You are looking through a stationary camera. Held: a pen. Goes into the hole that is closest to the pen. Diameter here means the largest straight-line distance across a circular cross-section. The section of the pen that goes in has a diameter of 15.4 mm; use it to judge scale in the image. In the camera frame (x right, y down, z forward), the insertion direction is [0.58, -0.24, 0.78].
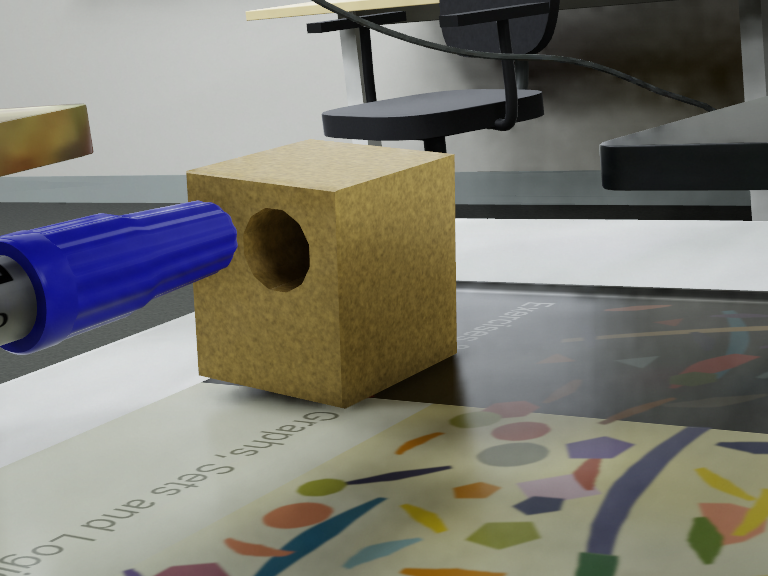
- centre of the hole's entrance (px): (276, 250)
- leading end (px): (213, 234)
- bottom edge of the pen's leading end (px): (224, 269)
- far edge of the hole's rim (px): (245, 260)
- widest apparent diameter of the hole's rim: 87 px
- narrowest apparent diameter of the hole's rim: 63 px
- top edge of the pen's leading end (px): (202, 200)
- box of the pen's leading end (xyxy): [187, 199, 240, 269]
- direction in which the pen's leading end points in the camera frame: [0.57, -0.23, 0.79]
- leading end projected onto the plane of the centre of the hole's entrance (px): (266, 218)
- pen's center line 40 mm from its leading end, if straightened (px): (52, 285)

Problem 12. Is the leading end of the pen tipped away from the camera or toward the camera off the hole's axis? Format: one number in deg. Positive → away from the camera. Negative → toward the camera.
+0.5
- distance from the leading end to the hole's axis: 6.5 mm
